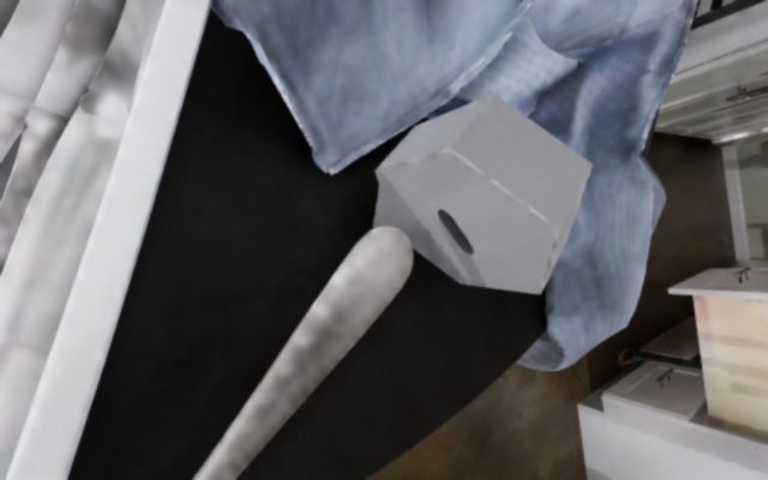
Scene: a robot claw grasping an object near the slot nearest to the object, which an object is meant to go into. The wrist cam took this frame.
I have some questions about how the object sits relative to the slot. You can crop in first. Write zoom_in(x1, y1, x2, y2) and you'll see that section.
zoom_in(170, 70, 580, 480)
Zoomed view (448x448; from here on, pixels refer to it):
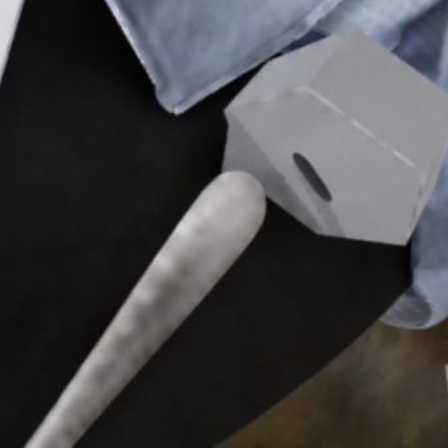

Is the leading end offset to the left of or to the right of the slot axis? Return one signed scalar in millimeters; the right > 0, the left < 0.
-13.2

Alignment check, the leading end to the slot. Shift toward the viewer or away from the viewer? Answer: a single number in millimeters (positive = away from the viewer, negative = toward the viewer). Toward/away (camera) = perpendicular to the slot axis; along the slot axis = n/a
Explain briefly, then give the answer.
Leading end at [256, 180], slot at [312, 178]
Gap along the axis ≈ 15.7 mm
Pushed straight in, it lands at [284, 143]
Its miss has a component of 12.8 px toward the viewer
Scale that way ≈ 1.8 px/mm
Offset = 12.8 / 1.8 = 7.1 mm
=> 7.1

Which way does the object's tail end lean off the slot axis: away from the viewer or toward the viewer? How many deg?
7° away
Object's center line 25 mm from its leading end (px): [201, 251]
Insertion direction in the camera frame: [0.56, -0.72, 0.41]
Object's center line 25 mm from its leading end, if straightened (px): [203, 250]
